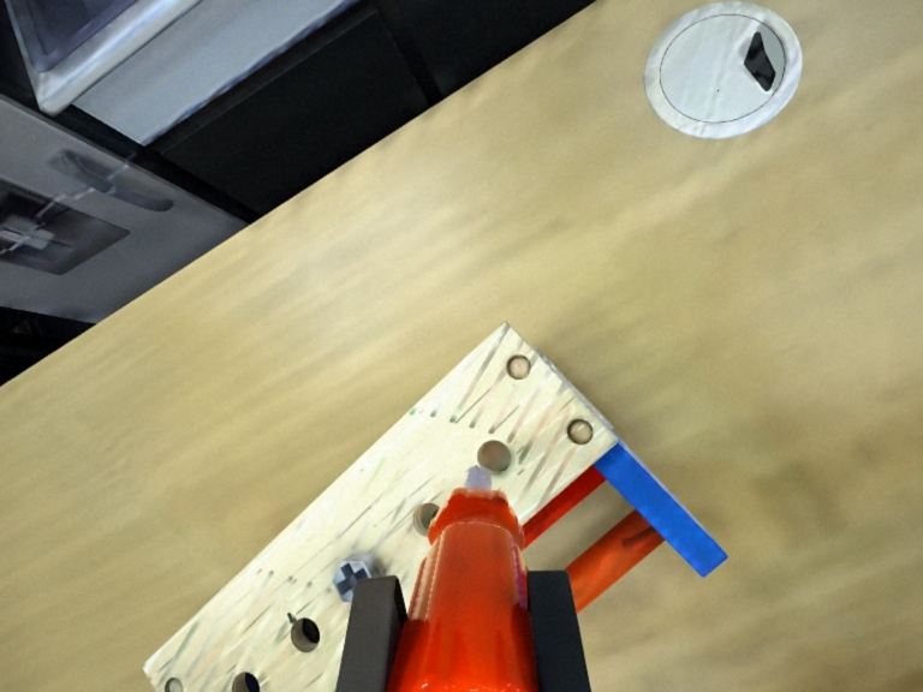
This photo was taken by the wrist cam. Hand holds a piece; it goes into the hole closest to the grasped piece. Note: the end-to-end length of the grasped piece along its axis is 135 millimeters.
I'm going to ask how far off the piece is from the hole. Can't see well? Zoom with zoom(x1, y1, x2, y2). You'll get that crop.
zoom(390, 400, 520, 530)
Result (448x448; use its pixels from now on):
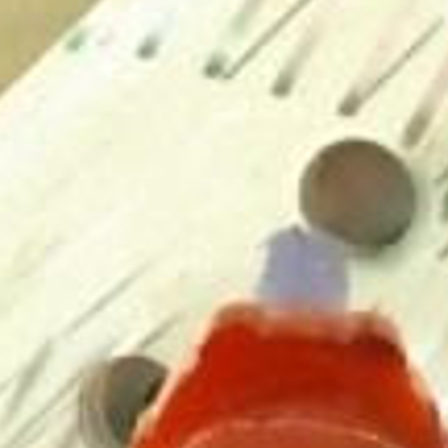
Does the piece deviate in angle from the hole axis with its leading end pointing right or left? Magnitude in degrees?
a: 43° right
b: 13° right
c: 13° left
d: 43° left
c
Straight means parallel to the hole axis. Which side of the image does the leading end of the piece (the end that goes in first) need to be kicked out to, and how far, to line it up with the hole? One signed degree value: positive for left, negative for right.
-13°
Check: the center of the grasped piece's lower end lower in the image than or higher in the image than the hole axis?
Lower
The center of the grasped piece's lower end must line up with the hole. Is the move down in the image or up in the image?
Up
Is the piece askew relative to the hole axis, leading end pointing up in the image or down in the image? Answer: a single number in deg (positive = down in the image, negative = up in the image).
-10
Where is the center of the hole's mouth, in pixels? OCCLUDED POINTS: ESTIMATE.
(355, 197)
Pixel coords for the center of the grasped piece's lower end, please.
(302, 244)
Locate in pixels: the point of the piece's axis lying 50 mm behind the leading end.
(298, 418)
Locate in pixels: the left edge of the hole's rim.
(297, 196)
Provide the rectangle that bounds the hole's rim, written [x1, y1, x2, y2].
[297, 138, 413, 257]
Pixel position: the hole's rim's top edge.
(354, 137)
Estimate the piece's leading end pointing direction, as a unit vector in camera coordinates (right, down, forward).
[0.04, -0.05, 1.00]
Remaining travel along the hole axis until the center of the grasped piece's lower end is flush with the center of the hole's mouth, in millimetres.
Can't tell exactly when looking along the axis: about 17 to 42 mm. A side view would settle it.
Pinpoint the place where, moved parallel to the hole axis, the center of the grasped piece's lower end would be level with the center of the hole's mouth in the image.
(351, 218)
